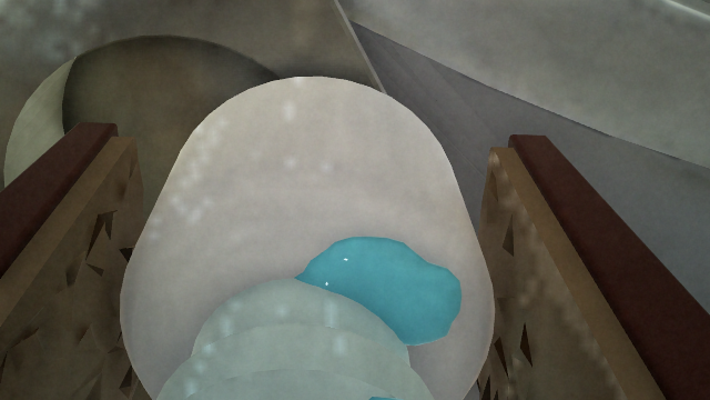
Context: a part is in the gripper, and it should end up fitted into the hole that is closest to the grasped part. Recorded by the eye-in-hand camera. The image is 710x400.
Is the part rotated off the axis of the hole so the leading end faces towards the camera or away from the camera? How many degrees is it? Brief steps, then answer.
Leading end at [314, 218]
20 mm back along its center line: [309, 327]
If it were straight, that would be at [325, 325]
The difference has a component of 3.2 px away from the camera
At about 10.33 px/mm, that's 3.2 / 10.33 = 0.3 mm
Its rear end leans asin(0.3 / 20) = 1° that way, so its leading end points towards the camera
So: Towards, 1°
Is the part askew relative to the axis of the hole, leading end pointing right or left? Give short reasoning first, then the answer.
Leading end at [314, 218]
20 mm back along its center line: [309, 327]
If it were straight, that would be at [325, 325]
The difference has a component of 15.7 px left
At about 12.13 px/mm, that's 15.7 / 12.13 = 1.3 mm
Its rear end leans asin(1.3 / 20) = 4° that way, so its leading end points right
So: Right
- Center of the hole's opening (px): [175, 197]
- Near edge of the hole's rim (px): [183, 36]
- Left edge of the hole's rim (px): [3, 182]
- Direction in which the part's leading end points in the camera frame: [-0.03, -0.42, 0.91]
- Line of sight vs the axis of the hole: 25°
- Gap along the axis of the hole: 3.6 mm
